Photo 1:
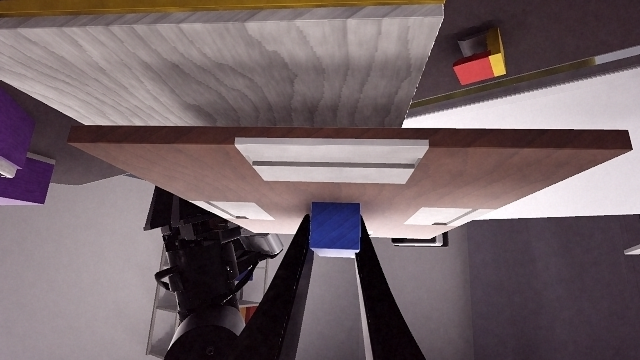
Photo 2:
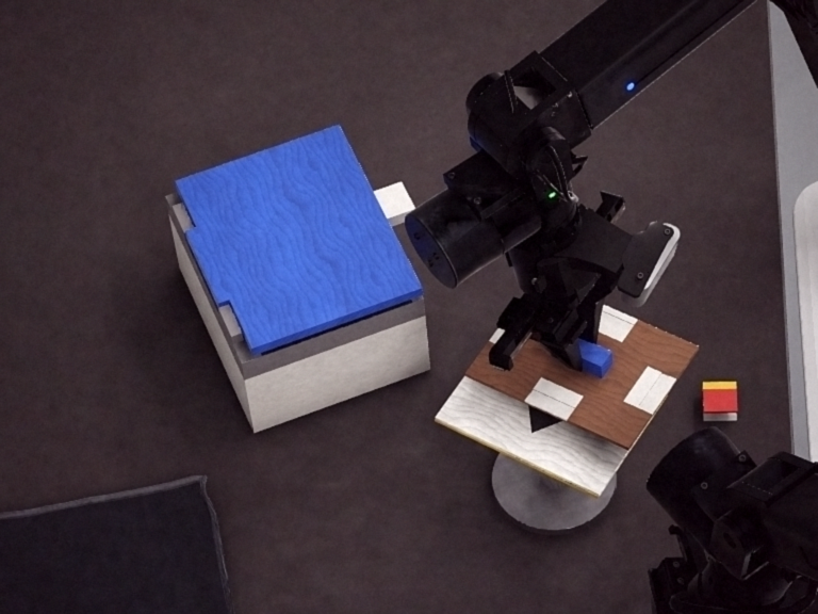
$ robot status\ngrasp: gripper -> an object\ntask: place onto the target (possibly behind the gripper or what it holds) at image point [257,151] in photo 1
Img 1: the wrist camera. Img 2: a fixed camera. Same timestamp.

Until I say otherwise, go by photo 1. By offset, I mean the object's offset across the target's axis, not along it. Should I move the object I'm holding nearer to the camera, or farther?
I should move it nearer.
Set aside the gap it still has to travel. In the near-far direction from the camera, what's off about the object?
It's too far from the camera.
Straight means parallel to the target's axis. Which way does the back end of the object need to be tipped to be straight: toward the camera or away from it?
The back end needs to be tipped away from the camera.
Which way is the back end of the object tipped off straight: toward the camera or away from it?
The back end is tipped toward the camera.
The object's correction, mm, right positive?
-33 mm
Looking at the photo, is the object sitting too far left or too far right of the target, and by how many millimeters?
Too far right, 33 mm
